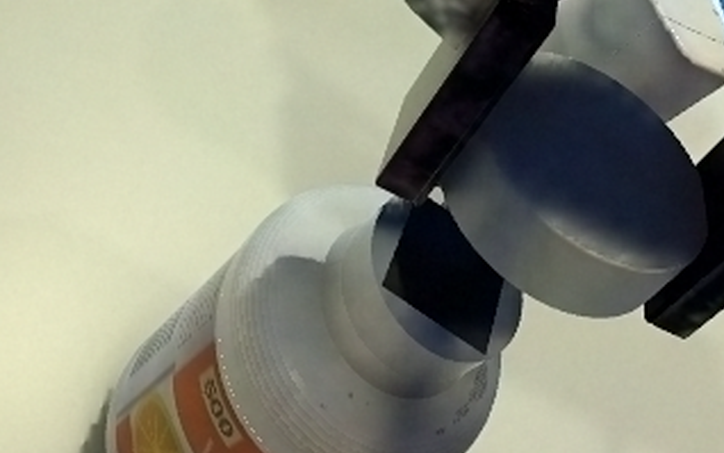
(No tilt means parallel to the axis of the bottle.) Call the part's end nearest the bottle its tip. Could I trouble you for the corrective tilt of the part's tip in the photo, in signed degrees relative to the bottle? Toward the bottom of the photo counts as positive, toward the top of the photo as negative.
-10°

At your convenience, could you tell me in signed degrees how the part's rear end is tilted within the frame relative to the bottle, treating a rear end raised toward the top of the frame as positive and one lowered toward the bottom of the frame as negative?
+10°

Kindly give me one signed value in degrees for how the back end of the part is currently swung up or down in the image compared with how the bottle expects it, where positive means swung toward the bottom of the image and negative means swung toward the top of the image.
-10°

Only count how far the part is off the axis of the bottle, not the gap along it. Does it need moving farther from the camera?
No.

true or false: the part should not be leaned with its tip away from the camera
true

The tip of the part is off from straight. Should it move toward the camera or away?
toward

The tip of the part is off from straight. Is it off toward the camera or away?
away
